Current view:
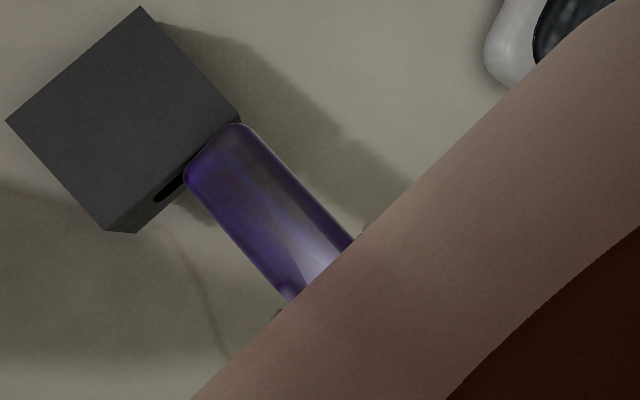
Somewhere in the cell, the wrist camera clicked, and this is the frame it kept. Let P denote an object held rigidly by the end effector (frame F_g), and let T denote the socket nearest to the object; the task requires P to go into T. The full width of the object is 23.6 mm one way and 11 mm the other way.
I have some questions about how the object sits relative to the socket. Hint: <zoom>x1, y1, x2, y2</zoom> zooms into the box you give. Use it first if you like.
<zoom>50, 0, 360, 310</zoom>
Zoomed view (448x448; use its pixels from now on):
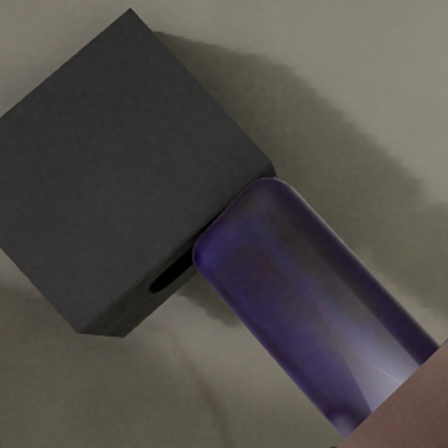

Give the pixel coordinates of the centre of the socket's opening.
(199,249)

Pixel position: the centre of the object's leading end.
(230,212)

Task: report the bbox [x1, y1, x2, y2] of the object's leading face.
[188, 172, 270, 250]

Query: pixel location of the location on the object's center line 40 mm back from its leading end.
(369,367)

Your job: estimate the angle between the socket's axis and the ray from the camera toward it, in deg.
78°

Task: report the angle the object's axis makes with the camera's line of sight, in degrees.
67°

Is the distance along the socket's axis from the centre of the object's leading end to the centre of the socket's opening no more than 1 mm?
Yes

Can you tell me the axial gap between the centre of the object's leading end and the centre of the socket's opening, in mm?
0.8 mm

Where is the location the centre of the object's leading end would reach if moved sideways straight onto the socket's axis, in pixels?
(201,252)

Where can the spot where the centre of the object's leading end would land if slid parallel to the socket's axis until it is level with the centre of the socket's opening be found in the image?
(227,209)

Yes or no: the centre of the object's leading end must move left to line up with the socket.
Yes

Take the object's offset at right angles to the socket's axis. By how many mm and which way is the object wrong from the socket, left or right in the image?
9.2 mm right

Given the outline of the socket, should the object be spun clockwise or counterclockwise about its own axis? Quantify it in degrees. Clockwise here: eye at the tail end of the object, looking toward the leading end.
Clockwise, 14°

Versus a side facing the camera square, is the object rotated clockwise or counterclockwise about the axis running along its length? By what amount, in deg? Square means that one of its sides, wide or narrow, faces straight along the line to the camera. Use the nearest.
Counterclockwise, 13°

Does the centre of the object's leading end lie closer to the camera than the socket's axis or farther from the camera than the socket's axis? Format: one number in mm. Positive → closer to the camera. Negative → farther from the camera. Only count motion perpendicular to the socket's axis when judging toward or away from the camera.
+10.6

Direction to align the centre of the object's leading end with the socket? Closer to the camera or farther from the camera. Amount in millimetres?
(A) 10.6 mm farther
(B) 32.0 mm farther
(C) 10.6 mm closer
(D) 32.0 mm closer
A

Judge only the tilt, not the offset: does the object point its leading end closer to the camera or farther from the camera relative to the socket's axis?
Farther

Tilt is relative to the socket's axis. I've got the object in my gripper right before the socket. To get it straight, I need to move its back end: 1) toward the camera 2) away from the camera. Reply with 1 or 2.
2
